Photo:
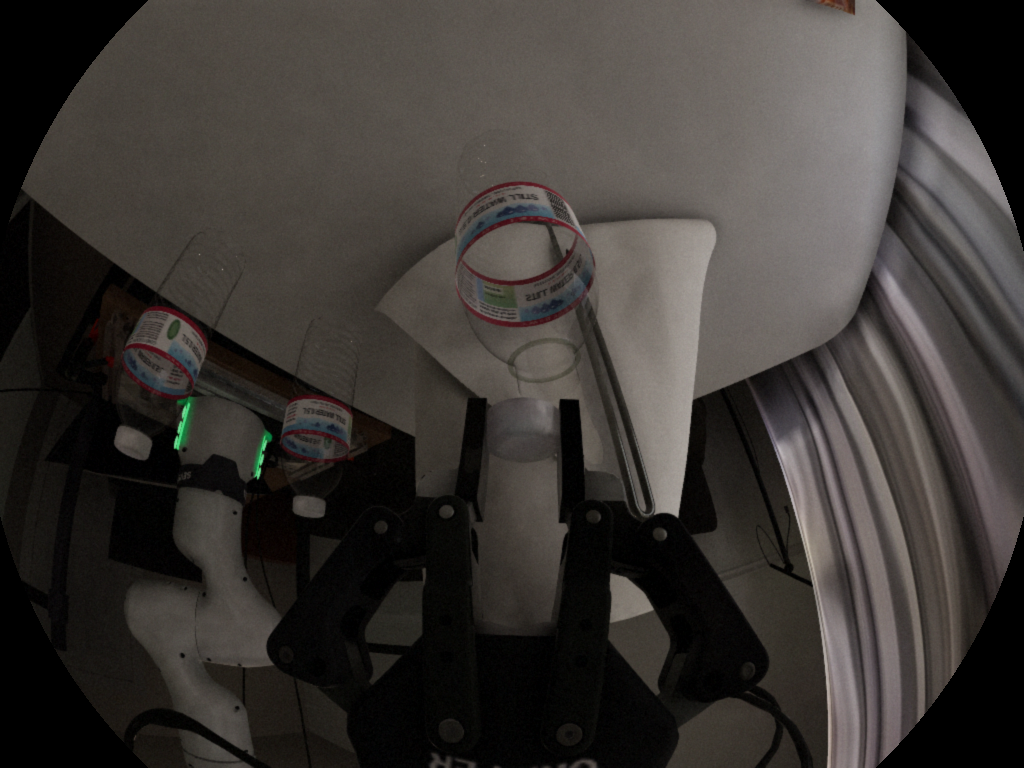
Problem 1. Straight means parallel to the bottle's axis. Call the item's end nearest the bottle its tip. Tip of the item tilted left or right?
Right

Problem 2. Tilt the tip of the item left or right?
Left

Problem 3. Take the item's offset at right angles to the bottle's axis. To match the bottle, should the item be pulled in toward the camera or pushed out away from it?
Pulled in

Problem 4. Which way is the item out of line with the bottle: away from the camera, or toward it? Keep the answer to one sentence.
It is out of line away from the camera.

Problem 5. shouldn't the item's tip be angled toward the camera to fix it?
yes

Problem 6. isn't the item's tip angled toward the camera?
no

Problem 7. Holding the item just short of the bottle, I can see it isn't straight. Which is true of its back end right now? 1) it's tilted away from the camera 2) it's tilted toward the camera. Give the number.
2

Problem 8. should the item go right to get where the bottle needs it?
yes

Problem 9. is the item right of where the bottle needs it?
no

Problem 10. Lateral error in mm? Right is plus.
-11 mm
